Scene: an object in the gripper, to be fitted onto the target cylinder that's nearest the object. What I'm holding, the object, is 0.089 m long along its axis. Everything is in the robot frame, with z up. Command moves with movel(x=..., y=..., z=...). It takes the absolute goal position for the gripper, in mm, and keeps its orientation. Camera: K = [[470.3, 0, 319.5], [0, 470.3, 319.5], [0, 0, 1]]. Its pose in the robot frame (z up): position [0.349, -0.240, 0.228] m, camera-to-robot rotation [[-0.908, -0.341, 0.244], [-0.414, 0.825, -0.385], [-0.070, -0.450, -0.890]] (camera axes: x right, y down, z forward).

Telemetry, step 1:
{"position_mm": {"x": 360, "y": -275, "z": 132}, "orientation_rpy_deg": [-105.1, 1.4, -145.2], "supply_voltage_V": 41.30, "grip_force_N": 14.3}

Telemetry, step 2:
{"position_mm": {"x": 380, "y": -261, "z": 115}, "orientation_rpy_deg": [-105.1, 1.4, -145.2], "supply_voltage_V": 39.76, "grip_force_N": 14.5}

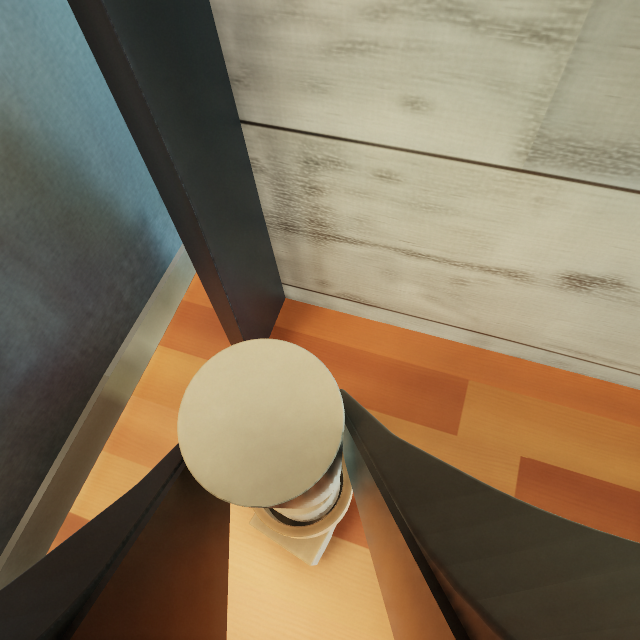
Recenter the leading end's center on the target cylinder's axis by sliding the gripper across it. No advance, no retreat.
movel(x=381, y=-259, z=115)
